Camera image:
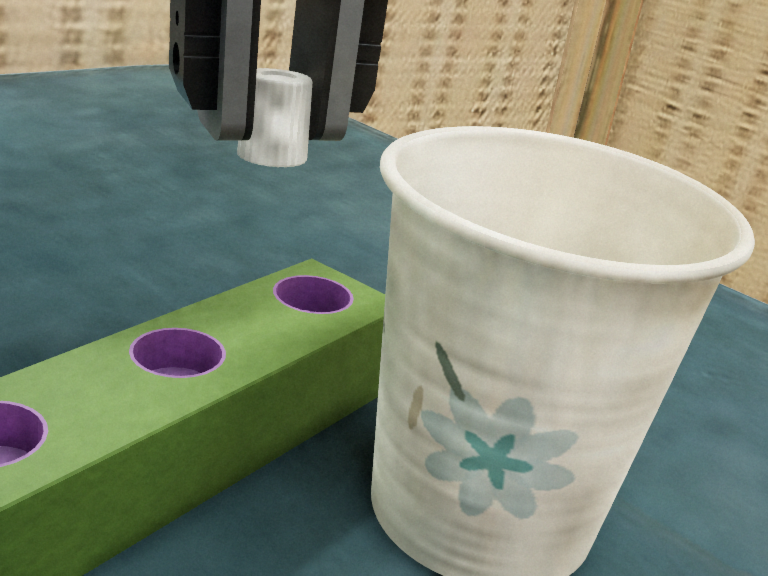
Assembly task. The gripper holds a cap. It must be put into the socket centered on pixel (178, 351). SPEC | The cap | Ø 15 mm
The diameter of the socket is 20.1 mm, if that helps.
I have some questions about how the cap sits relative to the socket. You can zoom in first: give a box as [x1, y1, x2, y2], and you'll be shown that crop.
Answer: [10, 90, 430, 510]
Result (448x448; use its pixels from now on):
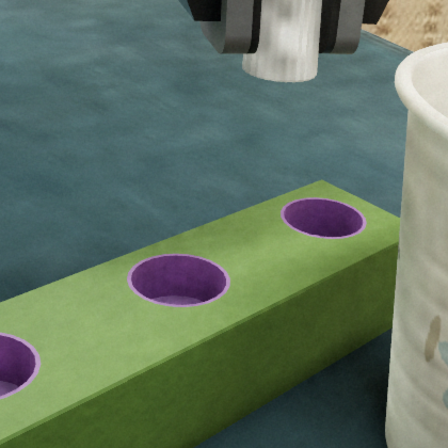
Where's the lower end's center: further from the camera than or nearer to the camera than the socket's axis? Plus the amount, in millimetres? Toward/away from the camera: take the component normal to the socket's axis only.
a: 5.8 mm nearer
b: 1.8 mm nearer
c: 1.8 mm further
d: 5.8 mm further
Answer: d
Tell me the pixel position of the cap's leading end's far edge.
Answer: [278, 62]
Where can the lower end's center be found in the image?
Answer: [279, 72]
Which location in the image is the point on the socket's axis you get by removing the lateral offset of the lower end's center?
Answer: [193, 72]
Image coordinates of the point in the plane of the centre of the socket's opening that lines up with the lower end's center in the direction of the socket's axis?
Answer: [257, 271]
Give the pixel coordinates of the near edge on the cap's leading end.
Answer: [279, 82]
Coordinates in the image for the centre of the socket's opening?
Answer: [179, 279]
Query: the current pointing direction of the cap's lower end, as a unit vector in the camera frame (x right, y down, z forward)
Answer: [-0.13, 0.91, 0.39]
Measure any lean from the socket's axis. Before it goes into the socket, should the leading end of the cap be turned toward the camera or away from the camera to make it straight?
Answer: away
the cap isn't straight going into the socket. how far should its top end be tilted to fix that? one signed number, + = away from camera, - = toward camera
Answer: -4°
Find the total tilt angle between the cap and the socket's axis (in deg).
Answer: 4
